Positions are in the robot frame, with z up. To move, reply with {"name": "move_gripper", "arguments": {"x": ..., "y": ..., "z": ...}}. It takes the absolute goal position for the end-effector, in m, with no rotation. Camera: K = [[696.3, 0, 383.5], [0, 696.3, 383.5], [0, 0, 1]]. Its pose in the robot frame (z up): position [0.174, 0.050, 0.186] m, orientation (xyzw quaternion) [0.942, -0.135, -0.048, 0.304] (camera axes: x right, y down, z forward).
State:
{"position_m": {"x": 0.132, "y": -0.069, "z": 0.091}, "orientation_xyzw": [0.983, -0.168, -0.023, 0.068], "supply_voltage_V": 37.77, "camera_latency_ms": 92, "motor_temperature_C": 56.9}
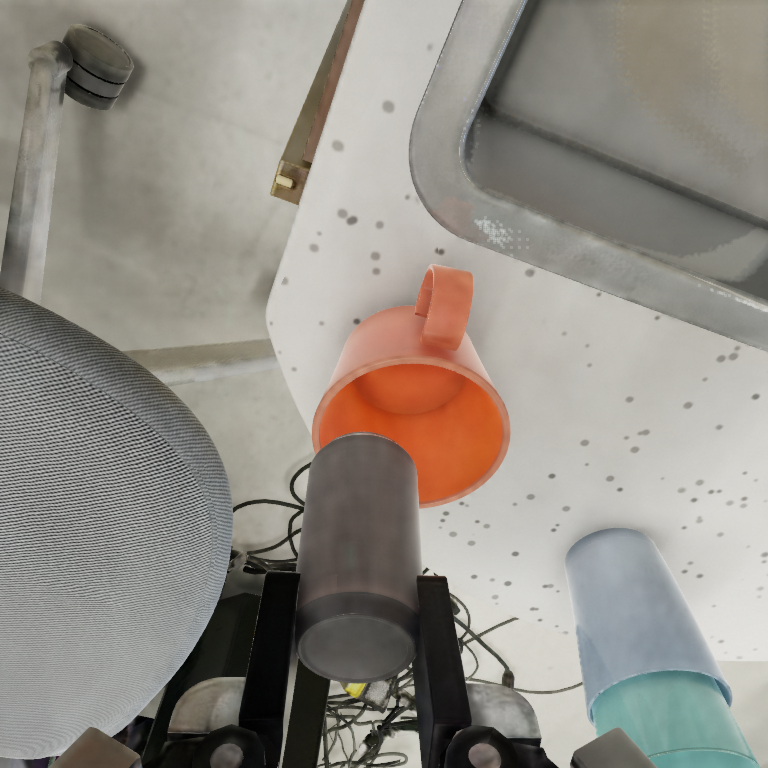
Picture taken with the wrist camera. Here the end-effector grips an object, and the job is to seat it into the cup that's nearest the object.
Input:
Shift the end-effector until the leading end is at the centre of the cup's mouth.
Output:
{"name": "move_gripper", "arguments": {"x": 0.142, "y": -0.081, "z": 0.070}}
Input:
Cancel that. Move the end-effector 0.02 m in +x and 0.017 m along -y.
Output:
{"name": "move_gripper", "arguments": {"x": 0.152, "y": -0.086, "z": 0.091}}
